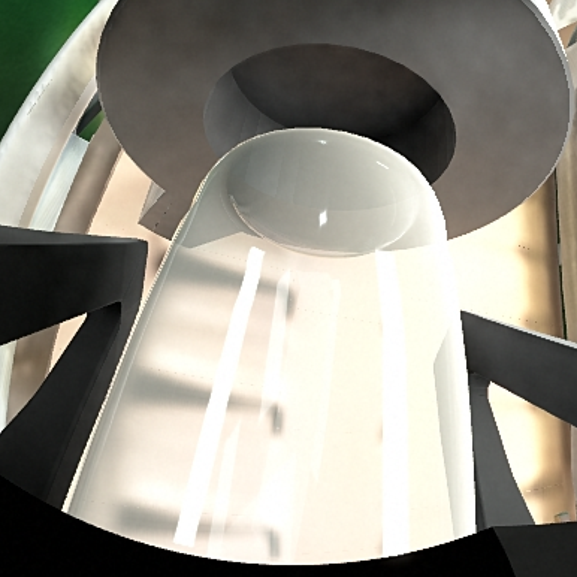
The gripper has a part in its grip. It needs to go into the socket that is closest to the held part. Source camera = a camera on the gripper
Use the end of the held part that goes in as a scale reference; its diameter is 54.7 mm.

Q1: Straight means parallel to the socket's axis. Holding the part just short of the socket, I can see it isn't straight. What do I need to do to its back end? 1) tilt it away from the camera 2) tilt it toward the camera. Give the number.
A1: 1
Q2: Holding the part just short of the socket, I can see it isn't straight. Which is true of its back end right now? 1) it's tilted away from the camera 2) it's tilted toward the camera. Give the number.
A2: 2
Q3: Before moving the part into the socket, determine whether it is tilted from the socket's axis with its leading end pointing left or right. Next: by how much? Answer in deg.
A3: right, 1°
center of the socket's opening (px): (327, 143)
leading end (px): (322, 202)
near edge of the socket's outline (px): (340, 44)
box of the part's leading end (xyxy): [215, 122, 433, 260]
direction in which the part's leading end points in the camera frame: [0.12, -0.79, 0.60]
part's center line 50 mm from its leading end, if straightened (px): (289, 449)
